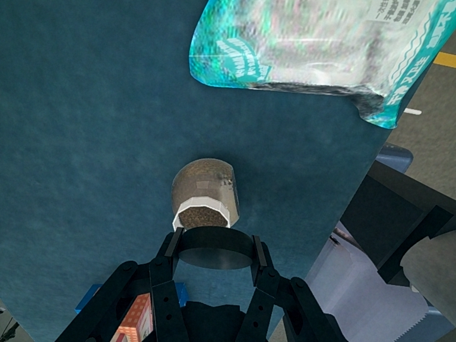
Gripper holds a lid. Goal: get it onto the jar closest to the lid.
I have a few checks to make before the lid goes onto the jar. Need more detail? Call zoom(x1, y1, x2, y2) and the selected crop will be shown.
zoom(150, 172, 320, 342)
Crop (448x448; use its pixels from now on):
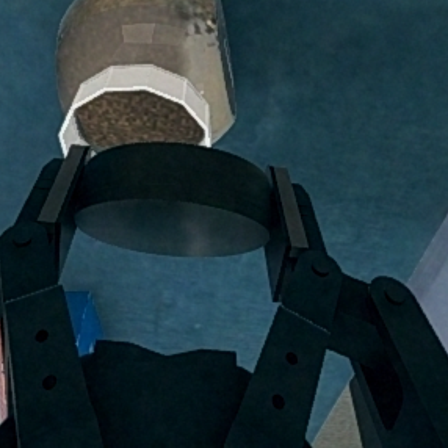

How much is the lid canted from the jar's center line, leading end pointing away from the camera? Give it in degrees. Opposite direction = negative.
-21

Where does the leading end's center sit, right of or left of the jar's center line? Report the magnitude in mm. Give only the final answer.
right, 17.0 mm

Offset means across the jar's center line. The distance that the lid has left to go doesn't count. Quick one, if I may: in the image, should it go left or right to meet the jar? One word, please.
left
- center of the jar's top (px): (135, 147)
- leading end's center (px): (177, 180)
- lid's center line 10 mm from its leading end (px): (174, 210)
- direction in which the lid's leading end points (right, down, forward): [0.06, -0.74, 0.67]
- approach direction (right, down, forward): [0.02, -0.44, 0.90]
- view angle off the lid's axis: 70°
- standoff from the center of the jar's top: 13.9 mm
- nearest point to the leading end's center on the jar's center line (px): (129, 176)
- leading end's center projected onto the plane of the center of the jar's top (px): (180, 151)
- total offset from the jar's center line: 17.0 mm
